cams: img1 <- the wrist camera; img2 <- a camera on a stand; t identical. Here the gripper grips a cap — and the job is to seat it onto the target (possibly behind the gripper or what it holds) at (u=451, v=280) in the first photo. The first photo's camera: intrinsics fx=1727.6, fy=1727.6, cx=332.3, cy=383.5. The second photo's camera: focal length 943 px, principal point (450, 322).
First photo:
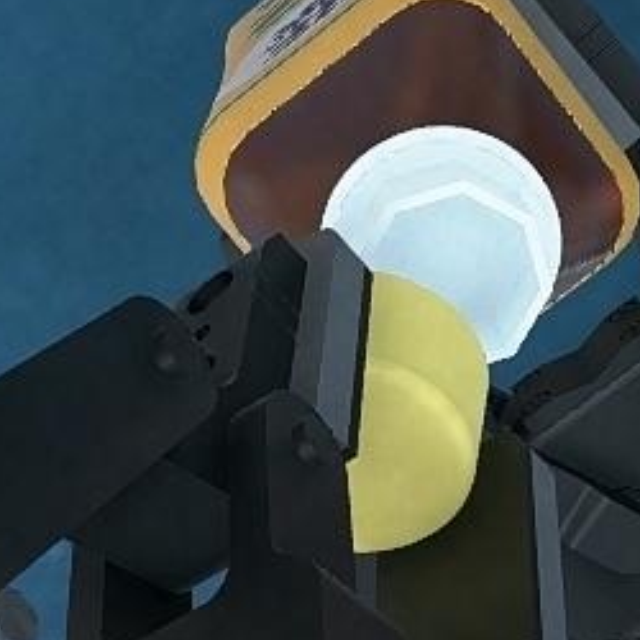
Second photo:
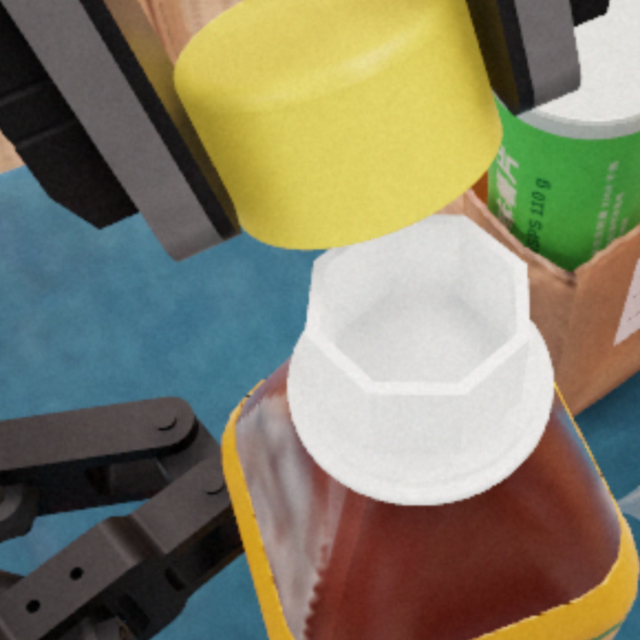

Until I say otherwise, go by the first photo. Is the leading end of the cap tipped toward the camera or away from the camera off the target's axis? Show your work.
Leading end at (364, 371)
10 mm back along its center line: (353, 422)
If it were straight, that would be at (367, 397)
The difference has a component of 23.3 px away from the camera
At about 7.89 px/mm, that's 23.3 / 7.89 = 3.0 mm
Its back end leans asin(3.0 / 10) = 17° that way, so its leading end points toward the camera
Answer: Toward

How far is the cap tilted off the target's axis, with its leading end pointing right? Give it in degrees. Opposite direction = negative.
14

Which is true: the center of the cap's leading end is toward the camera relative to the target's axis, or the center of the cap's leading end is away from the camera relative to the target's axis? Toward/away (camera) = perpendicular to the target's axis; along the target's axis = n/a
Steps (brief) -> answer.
The first photo: leading end at (364, 371), target at (451, 280)
The second photo: leading end at (367, 163), target at (419, 298)
Let g be the gap along the axis, d the offset away from the first photo's camera, and s the offset to the right in the first photo
s ≈ -13.2 mm
In the first photo it looks 7.1 mm out along the axis: 0.28 g + 0.95 d + 0.1 s = 7.1
In the second photo it looks 15.1 mm out along the axis: 0.58 g + 0.1 d - 0.81 s = 15.1
Solving: g = 6.4 mm, d = 7.0 mm
Answer: Away

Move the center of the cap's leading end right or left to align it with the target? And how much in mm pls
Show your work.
Leading end at (364, 371), target at (451, 280)
Gap along the axis ≈ 6.4 mm
Pushed straight on, it lands at (361, 355)
Its miss has a component of 104.0 px left
Scale that way ≈ 7.88 px/mm
Offset = 104.0 / 7.88 = 13.2 mm
Answer: 13.2 mm right
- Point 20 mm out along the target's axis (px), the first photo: (467, 327)
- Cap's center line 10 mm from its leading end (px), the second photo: (336, 83)
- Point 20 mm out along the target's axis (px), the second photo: (415, 171)
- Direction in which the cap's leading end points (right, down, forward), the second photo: [0.27, 0.74, 0.62]
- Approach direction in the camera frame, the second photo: [-0.01, 0.56, 0.83]
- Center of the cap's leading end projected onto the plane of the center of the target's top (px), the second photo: (370, 202)
